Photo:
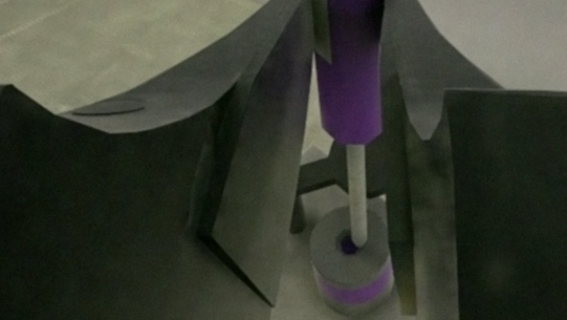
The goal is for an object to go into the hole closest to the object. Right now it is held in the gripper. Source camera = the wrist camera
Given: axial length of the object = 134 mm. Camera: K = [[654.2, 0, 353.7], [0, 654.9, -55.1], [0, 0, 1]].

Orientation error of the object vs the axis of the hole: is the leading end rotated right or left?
Left
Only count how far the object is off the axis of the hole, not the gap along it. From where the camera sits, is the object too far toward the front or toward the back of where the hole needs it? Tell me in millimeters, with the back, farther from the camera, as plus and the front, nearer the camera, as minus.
-2.2 mm
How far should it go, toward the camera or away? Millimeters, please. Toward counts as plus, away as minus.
-2.2 mm
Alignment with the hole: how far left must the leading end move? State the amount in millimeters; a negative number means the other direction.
3.3
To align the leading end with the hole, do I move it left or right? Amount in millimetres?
3.3 mm left
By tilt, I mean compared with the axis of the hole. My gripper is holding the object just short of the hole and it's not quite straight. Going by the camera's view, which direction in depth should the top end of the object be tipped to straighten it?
Away from the camera
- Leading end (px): [359, 243]
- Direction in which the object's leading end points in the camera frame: [0.03, 0.77, 0.64]
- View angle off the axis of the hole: 28°
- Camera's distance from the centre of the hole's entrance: 24.6 cm
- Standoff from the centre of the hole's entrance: 2.4 mm
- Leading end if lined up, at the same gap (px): [349, 239]
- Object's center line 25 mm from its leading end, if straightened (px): [353, 202]
